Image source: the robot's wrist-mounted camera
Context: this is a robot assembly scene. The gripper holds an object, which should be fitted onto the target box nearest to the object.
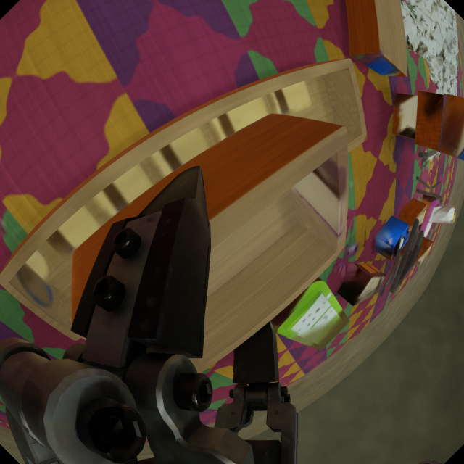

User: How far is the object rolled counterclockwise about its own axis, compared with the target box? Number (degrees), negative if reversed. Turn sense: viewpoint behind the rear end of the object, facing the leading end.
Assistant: 0
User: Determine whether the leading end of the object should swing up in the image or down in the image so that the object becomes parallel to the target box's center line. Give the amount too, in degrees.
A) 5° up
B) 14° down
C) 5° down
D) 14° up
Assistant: C
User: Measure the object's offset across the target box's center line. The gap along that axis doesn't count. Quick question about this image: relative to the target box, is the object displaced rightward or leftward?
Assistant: It's displaced leftward.
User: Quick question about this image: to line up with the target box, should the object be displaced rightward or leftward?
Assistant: It should be displaced rightward.
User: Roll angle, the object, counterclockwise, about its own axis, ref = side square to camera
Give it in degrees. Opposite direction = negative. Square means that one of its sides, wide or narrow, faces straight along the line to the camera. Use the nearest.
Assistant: -9
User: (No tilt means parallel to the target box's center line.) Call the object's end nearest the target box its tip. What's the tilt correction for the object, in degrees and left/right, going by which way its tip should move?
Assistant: 7° right
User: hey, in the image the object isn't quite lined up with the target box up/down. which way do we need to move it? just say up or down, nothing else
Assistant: up
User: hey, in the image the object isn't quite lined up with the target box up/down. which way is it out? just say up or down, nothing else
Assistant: down
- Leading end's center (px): (211, 232)
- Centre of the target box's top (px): (209, 182)
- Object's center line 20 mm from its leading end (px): (233, 254)
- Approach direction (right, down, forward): [-0.43, -0.43, 0.79]
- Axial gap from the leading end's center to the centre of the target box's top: 23 mm
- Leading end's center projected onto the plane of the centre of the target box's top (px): (197, 215)
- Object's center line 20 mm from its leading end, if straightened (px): (228, 253)
